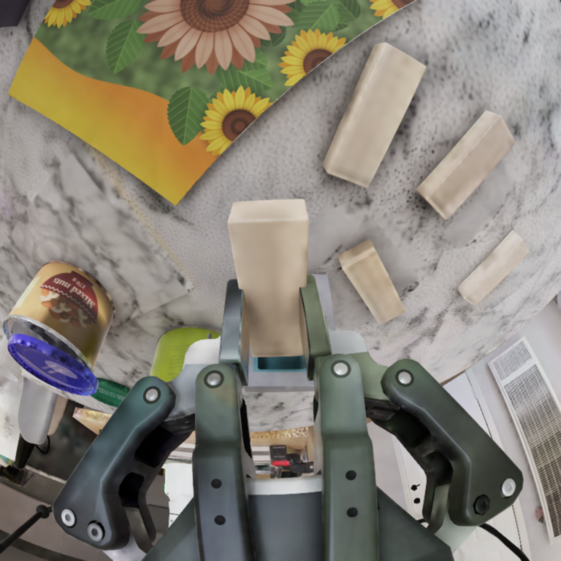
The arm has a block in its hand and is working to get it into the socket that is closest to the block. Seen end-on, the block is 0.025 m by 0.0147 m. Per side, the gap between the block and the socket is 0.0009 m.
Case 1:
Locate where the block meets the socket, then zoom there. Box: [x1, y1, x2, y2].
[170, 180, 390, 400]
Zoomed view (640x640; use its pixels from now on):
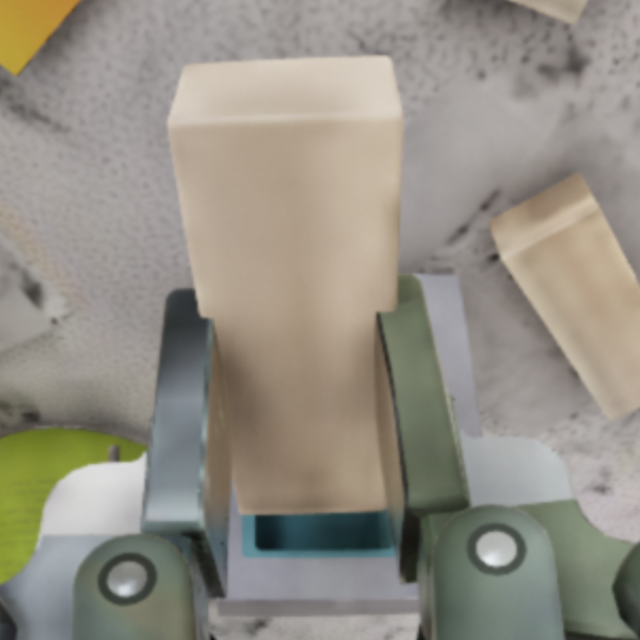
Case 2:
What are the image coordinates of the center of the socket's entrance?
(323, 510)
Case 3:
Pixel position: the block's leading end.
(312, 480)
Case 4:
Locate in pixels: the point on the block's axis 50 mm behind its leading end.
(296, 259)
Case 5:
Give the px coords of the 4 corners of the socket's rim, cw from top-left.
(255, 470), (387, 471), (393, 549), (255, 550)
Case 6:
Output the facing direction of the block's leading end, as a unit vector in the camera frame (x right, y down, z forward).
[0.03, 0.74, 0.67]
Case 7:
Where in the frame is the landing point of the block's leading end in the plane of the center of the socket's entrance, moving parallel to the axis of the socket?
(303, 512)
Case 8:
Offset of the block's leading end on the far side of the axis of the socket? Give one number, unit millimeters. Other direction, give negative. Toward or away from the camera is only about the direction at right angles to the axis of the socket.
-1.7
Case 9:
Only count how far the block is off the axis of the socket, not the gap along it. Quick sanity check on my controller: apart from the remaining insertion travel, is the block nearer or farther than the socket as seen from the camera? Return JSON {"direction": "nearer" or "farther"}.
{"direction": "nearer"}
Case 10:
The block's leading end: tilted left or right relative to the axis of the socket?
right
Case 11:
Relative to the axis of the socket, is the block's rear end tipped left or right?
left
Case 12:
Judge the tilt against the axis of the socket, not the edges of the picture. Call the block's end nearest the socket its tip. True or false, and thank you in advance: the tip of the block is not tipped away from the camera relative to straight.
True
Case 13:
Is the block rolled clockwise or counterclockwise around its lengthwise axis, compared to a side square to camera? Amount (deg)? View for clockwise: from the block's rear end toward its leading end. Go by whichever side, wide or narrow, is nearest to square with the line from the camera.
clockwise, 3°
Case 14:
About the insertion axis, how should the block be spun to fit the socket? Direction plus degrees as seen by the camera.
CCW 2°
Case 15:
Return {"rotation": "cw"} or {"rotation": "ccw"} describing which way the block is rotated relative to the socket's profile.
{"rotation": "cw"}
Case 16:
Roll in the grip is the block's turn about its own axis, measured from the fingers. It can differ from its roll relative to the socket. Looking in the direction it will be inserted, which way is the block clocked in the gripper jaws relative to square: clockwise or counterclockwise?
Clockwise
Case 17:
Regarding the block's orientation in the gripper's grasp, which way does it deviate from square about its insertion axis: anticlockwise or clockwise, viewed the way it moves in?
Clockwise
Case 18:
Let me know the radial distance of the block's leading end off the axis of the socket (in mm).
4.0 mm
